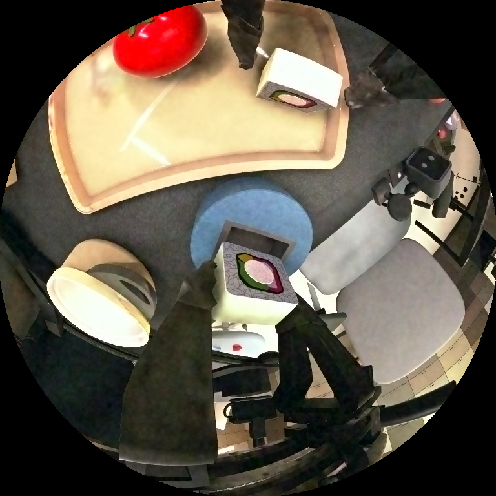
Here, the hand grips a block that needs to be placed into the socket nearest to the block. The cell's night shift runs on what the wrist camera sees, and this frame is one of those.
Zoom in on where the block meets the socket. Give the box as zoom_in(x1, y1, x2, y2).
zoom_in(140, 170, 330, 360)
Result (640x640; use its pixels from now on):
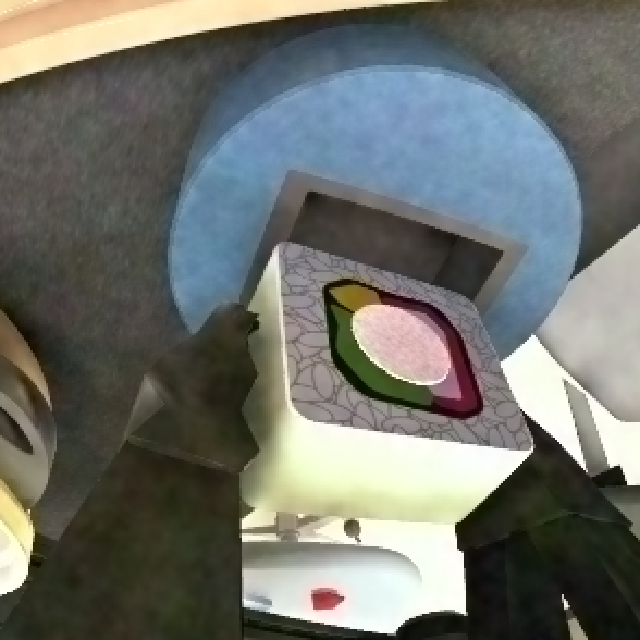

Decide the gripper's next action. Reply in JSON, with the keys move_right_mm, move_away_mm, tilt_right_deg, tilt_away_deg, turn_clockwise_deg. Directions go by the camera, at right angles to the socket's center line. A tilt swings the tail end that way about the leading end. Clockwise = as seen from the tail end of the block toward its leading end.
{"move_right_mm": 7.5, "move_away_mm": 5.4, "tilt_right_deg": 0, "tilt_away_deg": 0, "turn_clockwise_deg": -2}

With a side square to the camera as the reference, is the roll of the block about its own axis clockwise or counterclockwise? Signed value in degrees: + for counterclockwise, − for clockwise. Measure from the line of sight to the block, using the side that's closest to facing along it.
-34

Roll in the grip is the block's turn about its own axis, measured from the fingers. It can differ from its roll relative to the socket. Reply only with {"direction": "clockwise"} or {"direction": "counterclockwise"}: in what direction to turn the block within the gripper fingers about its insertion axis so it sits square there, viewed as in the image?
{"direction": "clockwise"}

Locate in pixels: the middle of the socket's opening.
(386, 275)

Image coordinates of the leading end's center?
(353, 313)

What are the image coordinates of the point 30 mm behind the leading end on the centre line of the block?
(383, 454)

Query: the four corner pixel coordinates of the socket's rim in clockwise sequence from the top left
(309, 189), (506, 249), (445, 342), (262, 302)

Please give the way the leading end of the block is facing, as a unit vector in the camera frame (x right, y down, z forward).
[-0.15, -0.59, 0.79]

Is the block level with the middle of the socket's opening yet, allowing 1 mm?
No

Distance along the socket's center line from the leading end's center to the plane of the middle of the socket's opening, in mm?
15 mm

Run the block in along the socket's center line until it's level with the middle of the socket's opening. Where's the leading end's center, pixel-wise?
(343, 263)
